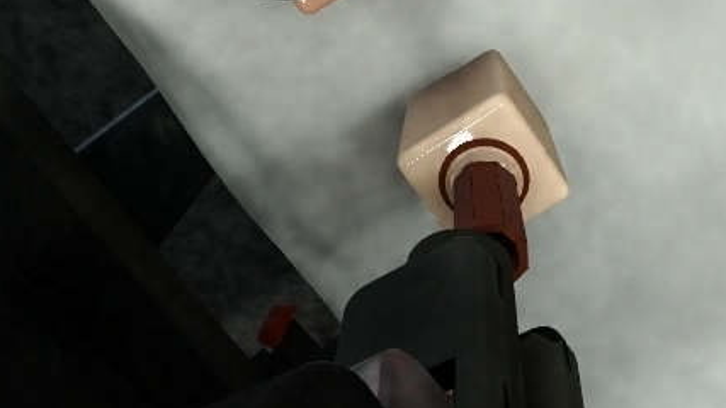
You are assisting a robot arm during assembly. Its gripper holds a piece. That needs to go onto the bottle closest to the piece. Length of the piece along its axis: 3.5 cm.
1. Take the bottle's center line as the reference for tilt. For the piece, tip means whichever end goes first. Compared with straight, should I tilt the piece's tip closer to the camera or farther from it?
Farther from the camera.

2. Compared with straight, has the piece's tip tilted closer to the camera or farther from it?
Closer to the camera.

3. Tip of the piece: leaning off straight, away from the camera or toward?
Toward

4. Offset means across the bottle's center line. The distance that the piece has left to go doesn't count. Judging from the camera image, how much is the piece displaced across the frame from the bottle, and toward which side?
5.3 mm toward the left

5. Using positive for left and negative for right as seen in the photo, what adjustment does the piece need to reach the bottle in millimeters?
-5.3 mm
